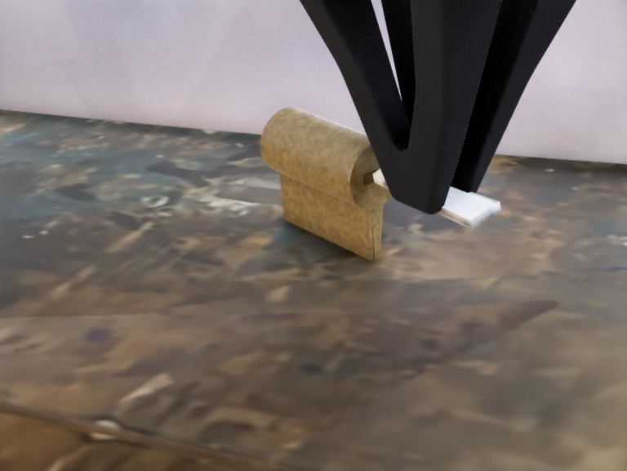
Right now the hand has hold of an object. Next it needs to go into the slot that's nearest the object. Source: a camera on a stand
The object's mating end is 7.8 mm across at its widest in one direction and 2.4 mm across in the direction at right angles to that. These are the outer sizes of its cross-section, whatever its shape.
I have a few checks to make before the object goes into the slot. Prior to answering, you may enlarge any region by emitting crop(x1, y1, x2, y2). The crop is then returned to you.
crop(320, 130, 420, 230)
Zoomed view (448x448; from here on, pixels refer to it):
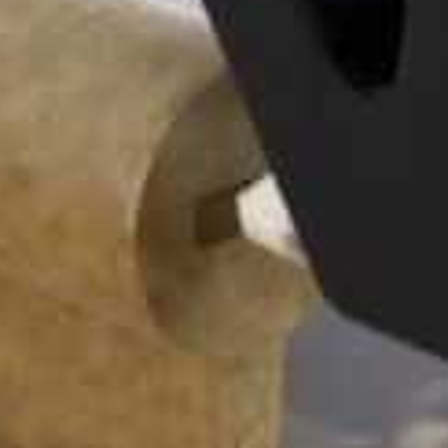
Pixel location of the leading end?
[267, 188]
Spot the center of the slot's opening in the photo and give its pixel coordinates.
[253, 205]
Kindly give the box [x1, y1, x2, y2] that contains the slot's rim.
[193, 159, 313, 252]
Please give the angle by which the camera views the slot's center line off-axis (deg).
46
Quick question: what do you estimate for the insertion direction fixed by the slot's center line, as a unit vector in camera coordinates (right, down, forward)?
[-0.63, -0.30, 0.72]
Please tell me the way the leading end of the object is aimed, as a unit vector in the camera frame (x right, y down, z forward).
[-0.58, -0.29, 0.76]
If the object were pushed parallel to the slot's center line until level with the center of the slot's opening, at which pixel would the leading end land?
[246, 179]
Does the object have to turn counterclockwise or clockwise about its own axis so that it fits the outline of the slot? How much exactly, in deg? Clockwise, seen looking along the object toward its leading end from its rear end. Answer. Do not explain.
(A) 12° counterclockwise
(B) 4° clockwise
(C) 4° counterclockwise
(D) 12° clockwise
D
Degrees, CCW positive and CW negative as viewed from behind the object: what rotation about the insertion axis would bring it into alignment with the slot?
-12°
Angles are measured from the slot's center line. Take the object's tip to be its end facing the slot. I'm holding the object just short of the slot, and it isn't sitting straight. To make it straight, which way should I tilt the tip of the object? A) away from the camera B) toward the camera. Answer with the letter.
B
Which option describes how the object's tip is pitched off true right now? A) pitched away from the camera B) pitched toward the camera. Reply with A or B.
A
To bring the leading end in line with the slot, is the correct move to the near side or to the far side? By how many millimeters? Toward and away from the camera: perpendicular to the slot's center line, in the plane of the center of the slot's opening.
1.3 mm to the far side
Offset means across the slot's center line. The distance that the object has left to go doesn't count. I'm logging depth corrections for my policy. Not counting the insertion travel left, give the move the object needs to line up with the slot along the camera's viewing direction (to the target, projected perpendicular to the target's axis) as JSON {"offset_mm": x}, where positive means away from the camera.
{"offset_mm": 1.3}
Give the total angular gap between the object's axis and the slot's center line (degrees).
4
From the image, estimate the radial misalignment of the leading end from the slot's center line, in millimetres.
1.7
